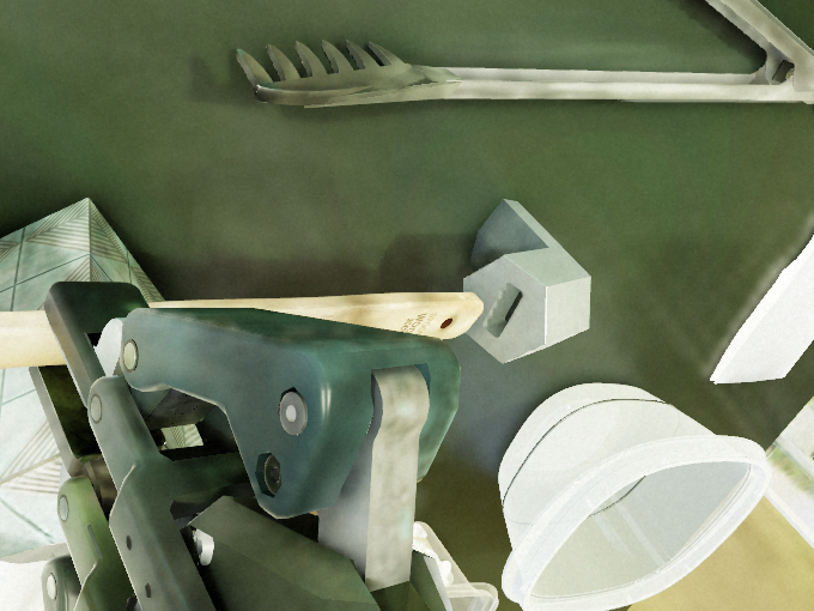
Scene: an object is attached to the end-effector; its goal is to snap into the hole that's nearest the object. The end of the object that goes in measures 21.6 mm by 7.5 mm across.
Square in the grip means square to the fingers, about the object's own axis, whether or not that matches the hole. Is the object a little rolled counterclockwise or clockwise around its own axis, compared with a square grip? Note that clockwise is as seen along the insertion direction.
Clockwise
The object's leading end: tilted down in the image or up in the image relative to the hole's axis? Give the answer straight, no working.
Down
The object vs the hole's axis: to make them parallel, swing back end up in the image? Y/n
No
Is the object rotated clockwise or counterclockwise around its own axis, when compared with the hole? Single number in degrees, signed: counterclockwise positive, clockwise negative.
-8.3
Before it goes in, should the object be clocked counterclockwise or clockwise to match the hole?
counterclockwise
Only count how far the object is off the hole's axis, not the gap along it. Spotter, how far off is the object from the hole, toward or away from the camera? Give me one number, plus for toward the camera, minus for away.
-13.4 mm
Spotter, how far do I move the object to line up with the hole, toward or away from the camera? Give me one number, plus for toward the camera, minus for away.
+13.4 mm
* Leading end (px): [472, 314]
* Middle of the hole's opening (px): [502, 310]
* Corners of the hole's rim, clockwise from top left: [506, 280], [524, 293], [498, 339], [481, 325]
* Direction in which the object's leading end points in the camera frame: [0.69, -0.02, 0.72]
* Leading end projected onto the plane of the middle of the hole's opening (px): [475, 313]
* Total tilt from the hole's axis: 6.1°
